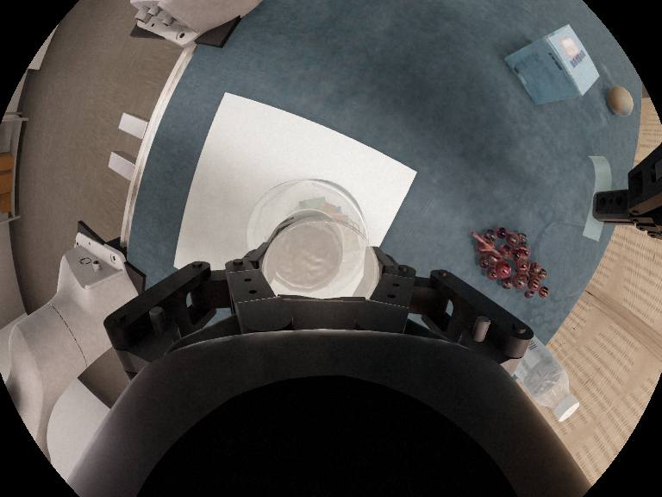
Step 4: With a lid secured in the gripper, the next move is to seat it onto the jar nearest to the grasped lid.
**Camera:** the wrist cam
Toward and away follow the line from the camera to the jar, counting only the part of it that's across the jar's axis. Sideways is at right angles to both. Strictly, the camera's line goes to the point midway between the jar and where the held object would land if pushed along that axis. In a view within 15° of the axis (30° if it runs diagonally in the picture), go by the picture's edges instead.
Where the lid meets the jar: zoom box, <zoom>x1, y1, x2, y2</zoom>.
<zoom>160, 140, 390, 370</zoom>
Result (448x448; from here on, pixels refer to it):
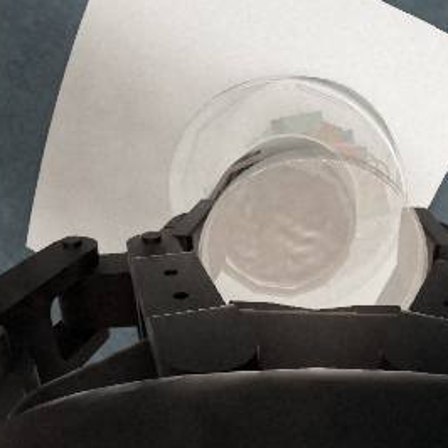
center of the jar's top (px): x=276, y=229
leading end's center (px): x=312, y=258
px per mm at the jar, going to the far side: 2.7
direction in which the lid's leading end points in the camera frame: [-0.04, -0.29, 0.96]
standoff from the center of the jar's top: 33.6 mm
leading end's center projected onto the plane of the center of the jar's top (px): x=322, y=218
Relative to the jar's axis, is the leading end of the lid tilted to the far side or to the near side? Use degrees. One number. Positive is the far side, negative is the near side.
+2
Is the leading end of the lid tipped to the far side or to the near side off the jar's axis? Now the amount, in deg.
far side, 2 degrees
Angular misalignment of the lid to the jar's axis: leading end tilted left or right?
left
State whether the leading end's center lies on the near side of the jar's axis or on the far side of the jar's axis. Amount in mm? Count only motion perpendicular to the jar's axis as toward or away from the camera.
near side, 9.4 mm
